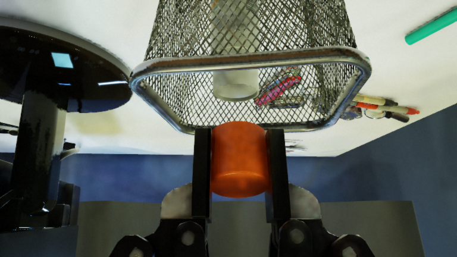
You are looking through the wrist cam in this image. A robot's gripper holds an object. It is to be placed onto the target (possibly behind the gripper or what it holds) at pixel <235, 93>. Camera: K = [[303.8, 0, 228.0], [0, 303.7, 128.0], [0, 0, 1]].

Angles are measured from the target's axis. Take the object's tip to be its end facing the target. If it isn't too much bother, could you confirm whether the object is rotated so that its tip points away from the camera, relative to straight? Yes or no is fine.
Yes
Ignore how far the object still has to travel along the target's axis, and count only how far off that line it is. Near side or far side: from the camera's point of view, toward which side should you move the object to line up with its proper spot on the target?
Far side
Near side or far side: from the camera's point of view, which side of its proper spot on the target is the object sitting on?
Near side
